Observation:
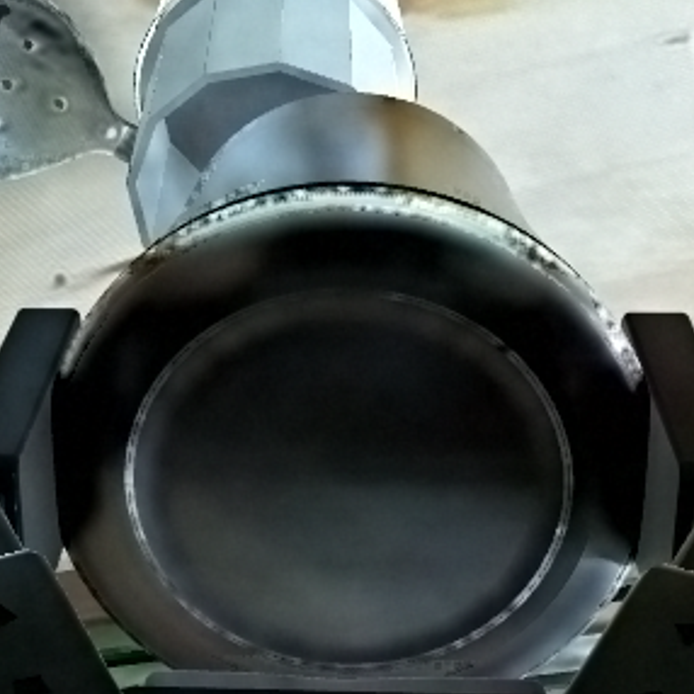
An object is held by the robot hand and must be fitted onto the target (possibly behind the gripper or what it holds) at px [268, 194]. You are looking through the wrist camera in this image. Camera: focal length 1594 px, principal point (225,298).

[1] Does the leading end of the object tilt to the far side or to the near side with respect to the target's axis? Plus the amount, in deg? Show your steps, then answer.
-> Leading end at (350,254)
50 mm back along its center line: (347,433)
If it were straight, that would be at (357,475)
The difference has a component of 39.9 px to the near side
At about 7.2 px/mm, that's 39.9 / 7.2 = 5.5 mm
Its tail end leans asin(5.5 / 50) = 6° that way, so its leading end points to the far side
Answer: far side, 6 degrees

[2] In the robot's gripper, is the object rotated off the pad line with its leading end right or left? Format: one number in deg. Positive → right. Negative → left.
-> 0

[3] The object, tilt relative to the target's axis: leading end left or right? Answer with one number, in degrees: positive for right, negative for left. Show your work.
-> Leading end at (350,254)
50 mm back along its center line: (347,433)
If it were straight, that would be at (357,475)
The difference has a component of 11.2 px left
At about 8.98 px/mm, that's 11.2 / 8.98 = 1.2 mm
Its tail end leans asin(1.2 / 50) = 1° that way, so its leading end points right
Answer: 1

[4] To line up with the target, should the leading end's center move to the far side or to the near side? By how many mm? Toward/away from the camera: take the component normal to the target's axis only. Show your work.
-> Leading end at (350,254), target at (268,194)
Gap along the axis ≈ 14.9 mm
Pushed straight on, it lands at (348,204)
Its miss has a component of 9.5 px to the far side
Scale that way ≈ 6.03 px/mm
Offset = 9.5 / 6.03 = 1.6 mm
Answer: near side, 1.6 mm

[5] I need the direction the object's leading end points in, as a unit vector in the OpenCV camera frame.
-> [0.08, -0.42, 0.90]

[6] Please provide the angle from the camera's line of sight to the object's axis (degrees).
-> 23 degrees

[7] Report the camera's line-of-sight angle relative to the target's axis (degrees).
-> 28 degrees

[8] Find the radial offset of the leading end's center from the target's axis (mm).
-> 11.9 mm
